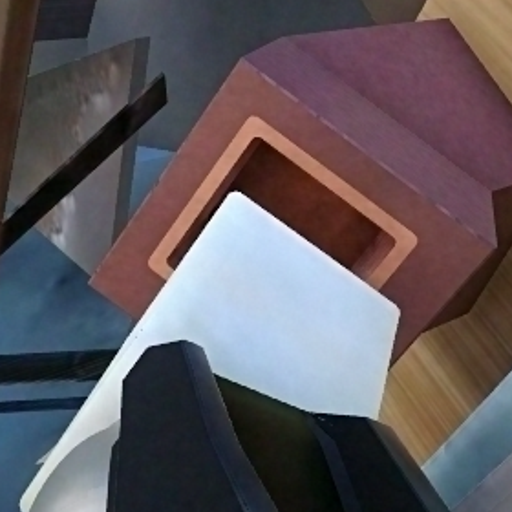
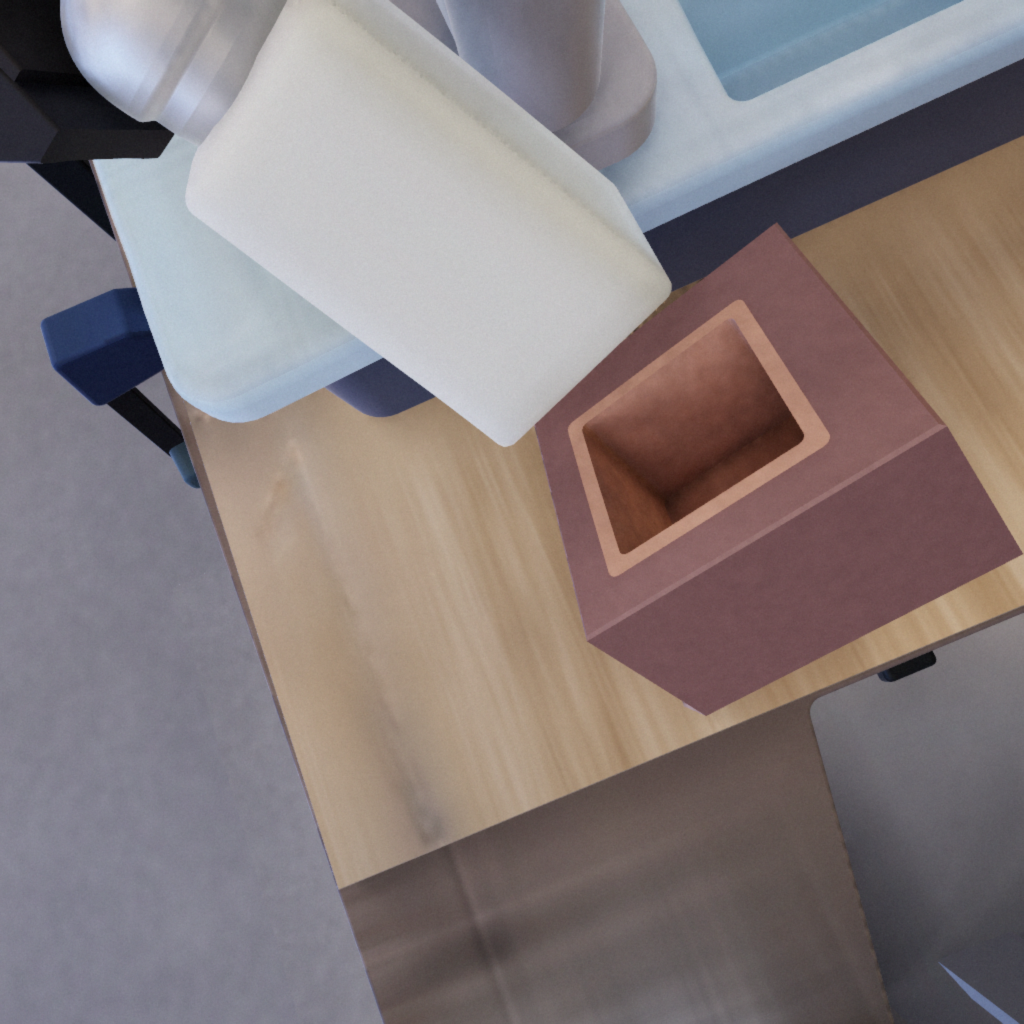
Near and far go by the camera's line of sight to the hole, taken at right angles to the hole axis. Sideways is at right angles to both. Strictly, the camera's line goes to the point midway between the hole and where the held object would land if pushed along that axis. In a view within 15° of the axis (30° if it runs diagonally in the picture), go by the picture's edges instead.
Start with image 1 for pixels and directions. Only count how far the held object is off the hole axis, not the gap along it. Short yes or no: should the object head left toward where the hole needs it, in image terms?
Yes
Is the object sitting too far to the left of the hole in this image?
No
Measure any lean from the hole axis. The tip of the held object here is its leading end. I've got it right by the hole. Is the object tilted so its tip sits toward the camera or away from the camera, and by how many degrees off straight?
Tip away from the camera, 6°
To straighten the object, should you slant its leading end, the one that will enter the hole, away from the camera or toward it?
toward
